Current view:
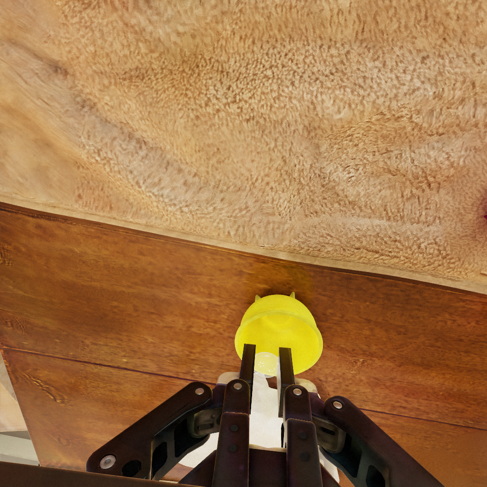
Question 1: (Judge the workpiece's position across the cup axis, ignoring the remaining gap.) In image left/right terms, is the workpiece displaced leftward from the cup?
Yes
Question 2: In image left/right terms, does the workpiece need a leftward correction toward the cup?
No
